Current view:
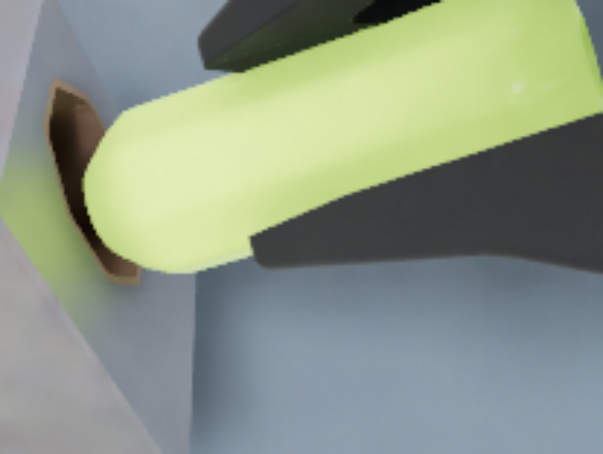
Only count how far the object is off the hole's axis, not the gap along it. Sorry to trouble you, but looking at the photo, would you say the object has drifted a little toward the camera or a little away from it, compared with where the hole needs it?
toward
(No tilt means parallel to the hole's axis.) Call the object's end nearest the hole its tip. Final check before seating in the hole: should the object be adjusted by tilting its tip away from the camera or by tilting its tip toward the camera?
It should be adjusted by tilting its tip 10° toward the camera.
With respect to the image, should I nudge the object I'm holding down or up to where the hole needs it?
up
